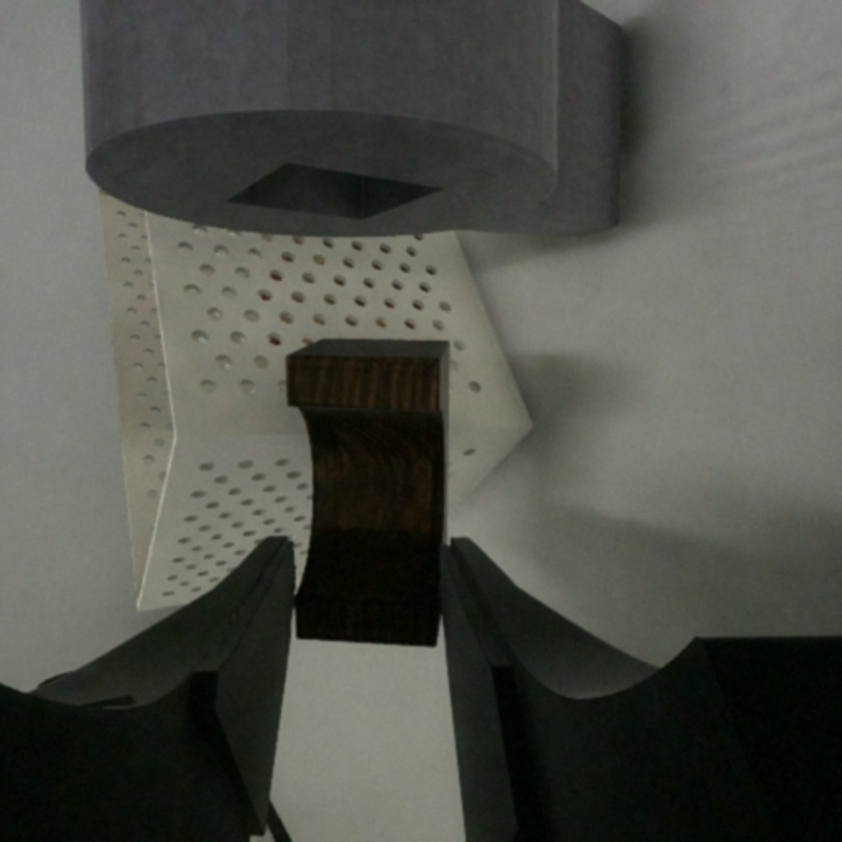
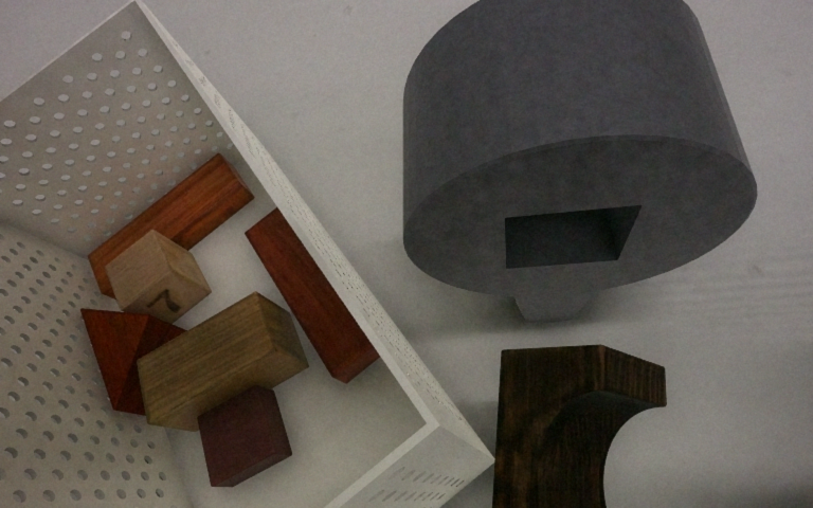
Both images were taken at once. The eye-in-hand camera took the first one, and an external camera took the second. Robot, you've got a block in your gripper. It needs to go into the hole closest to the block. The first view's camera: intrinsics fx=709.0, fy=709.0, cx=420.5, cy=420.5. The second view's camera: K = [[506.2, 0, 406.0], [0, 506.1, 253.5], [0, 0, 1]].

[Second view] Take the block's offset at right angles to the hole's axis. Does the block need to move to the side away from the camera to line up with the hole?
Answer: No
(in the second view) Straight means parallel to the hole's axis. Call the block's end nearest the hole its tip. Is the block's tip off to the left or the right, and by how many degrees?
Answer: The right, 9°
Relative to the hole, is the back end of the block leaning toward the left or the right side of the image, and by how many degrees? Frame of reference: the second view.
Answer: Toward the left side, 9 degrees
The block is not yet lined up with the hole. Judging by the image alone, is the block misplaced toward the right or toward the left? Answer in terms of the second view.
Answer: Toward the left
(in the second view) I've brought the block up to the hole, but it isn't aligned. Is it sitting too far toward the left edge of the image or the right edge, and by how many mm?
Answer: The left edge, 0.6 mm
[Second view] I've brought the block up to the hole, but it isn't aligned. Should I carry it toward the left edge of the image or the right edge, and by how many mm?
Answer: The right edge, 0.6 mm
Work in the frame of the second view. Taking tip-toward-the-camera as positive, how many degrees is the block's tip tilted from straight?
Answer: 3 degrees
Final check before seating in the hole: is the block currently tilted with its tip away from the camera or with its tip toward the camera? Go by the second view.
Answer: It is tilted with its tip 3° toward the camera.
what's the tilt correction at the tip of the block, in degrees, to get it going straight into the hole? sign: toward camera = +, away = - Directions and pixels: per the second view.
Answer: -3°
